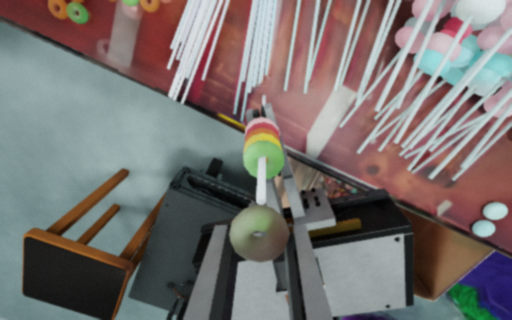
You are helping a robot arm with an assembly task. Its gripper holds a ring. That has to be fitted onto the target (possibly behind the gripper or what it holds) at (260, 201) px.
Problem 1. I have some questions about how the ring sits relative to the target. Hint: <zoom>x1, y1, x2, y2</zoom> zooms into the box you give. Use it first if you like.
<zoom>210, 170, 310, 270</zoom>
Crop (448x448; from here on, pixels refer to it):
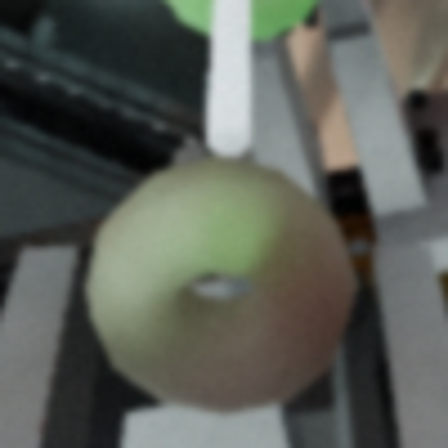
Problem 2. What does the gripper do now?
Swing the ring's rear end 4 degrees further from the camera, pivoting on its leading end. Move the ring 7.9 mm nearer to the camera. Then push it straight on.
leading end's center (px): (222, 251)
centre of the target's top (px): (227, 141)
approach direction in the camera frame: [0.05, -0.43, 0.90]
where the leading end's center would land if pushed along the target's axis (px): (223, 229)
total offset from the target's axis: 7.9 mm
